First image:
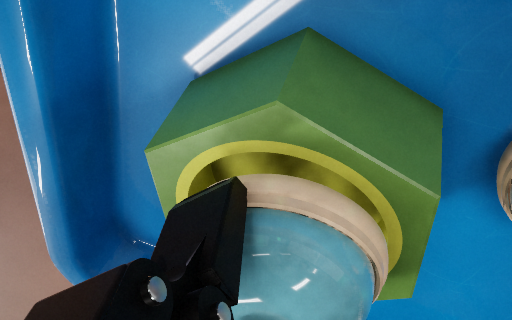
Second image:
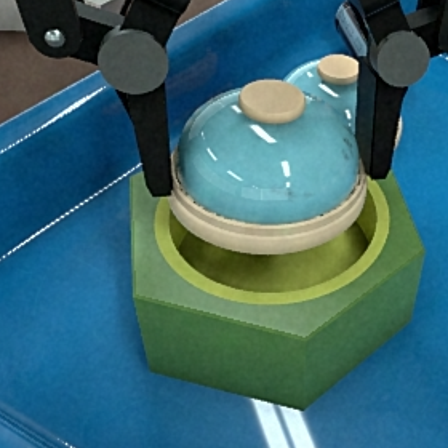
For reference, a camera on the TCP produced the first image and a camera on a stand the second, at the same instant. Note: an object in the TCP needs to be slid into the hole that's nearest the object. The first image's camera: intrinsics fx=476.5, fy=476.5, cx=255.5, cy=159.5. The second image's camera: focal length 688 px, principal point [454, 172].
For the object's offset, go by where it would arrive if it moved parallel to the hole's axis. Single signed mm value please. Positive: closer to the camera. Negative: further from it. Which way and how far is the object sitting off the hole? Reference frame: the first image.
4.0

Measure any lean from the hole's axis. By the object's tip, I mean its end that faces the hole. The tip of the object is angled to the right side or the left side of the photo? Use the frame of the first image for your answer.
It is angled to the left side.

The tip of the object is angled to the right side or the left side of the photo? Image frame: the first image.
It is angled to the left side.

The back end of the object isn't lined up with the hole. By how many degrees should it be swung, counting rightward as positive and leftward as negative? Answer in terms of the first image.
-4°

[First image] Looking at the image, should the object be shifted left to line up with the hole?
Yes

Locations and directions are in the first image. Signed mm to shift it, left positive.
1.8 mm

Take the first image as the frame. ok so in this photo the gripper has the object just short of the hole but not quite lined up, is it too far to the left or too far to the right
too far to the right
